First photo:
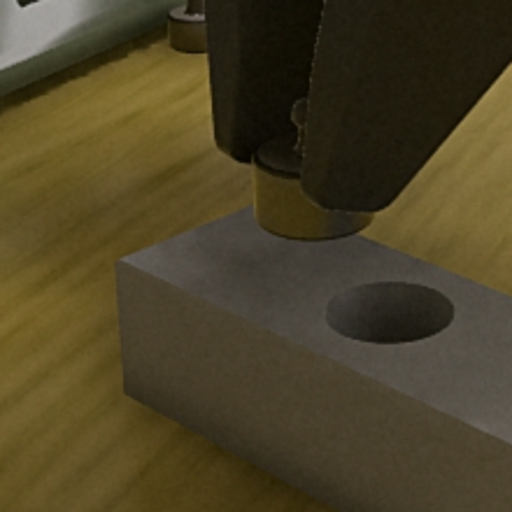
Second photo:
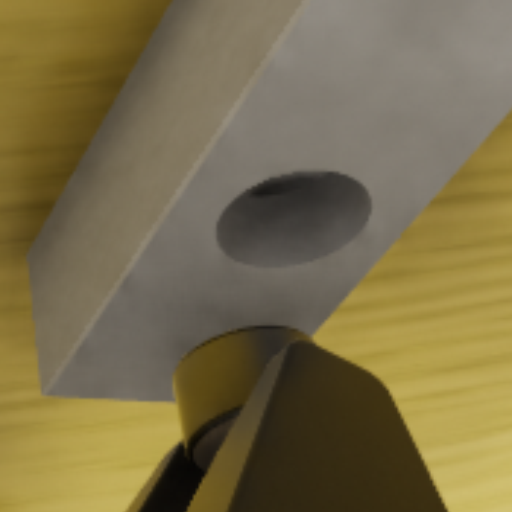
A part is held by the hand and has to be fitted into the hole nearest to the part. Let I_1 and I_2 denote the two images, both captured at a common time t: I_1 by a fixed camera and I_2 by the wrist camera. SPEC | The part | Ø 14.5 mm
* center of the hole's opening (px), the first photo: (389, 311)
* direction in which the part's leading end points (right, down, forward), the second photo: [-0.24, -0.76, 0.61]
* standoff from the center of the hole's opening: 8.1 mm
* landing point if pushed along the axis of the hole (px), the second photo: (230, 295)
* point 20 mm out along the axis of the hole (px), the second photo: (343, 405)
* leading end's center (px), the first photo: (315, 216)
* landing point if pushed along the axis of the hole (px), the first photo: (317, 276)

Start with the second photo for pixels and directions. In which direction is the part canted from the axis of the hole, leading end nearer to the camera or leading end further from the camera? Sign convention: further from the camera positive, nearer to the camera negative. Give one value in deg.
0.1
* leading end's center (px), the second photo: (245, 363)
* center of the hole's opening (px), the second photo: (294, 221)

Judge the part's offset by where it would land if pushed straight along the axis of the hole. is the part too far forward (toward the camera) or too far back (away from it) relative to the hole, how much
too far back, 10.2 mm

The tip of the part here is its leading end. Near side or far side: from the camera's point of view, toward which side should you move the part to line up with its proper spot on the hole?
Near side

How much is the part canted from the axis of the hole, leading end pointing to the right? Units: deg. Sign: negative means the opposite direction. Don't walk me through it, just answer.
-0.7

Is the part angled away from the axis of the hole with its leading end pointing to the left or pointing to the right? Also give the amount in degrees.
left, 0.7 degrees
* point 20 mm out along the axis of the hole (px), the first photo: (389, 154)
